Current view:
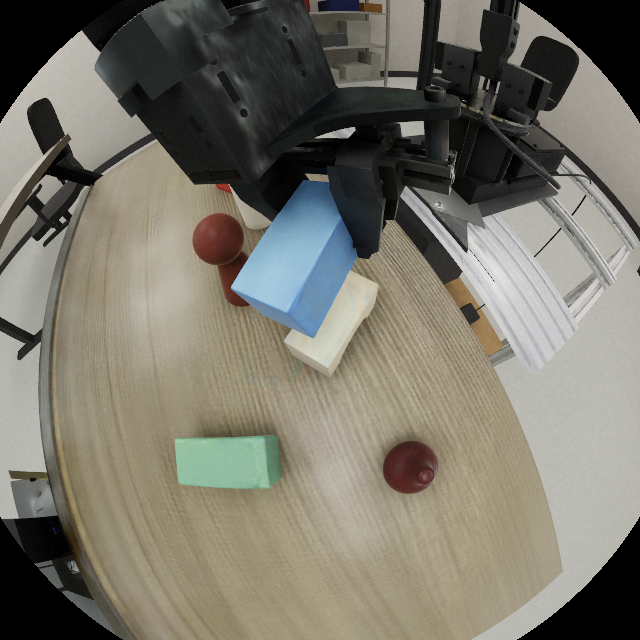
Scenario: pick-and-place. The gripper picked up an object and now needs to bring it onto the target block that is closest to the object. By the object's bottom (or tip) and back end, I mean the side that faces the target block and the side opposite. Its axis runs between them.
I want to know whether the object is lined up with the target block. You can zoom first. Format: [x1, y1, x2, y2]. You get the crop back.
[220, 170, 460, 410]
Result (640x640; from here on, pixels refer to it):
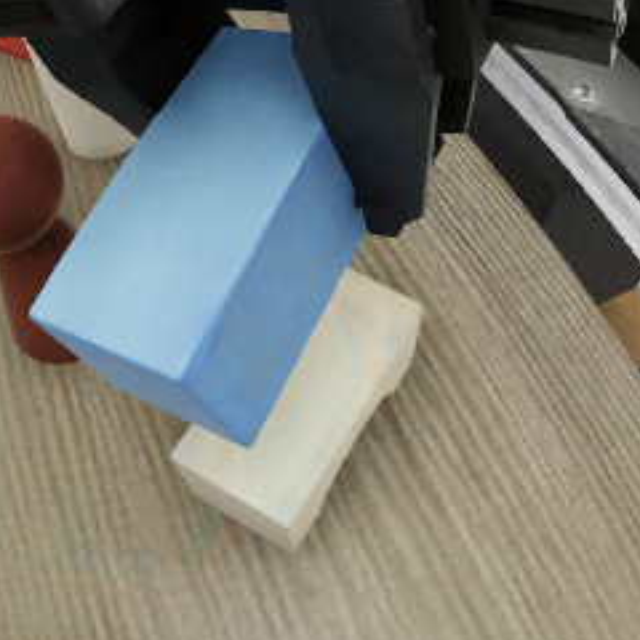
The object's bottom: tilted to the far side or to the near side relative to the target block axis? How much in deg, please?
0°
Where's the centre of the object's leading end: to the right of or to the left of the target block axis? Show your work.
Bottom at (262, 269), target block at (303, 376)
Gap along the axis ≈ 35.9 mm
Pushed straight on, it lands at (275, 361)
Its miss has a component of 25.8 px left
Scale that way ≈ 4.62 px/mm
Offset = 25.8 / 4.62 = 5.6 mm
So: left
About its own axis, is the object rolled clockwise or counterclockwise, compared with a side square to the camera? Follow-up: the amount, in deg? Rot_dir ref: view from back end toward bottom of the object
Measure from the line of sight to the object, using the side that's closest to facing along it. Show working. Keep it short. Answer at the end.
Across its bottom, its midline runs from (179, 418) to (334, 144)
Square to the camera, that would run from (120, 358) to (406, 184)
So it's rolled about 35° counterclockwise
So: counterclockwise, 35°
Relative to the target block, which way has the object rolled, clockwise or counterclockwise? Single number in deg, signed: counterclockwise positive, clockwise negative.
3
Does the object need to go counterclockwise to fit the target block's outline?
No
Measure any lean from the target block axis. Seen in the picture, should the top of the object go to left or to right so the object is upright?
right
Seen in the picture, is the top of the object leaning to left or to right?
left
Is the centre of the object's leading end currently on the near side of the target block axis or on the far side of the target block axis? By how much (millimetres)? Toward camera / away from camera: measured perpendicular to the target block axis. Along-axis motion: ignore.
far side, 4.2 mm
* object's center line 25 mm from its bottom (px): (207, 181)
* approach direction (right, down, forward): [0.07, 0.39, 0.92]
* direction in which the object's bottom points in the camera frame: [0.31, 0.35, 0.88]
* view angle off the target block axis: 25°
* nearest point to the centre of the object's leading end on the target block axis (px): (297, 286)
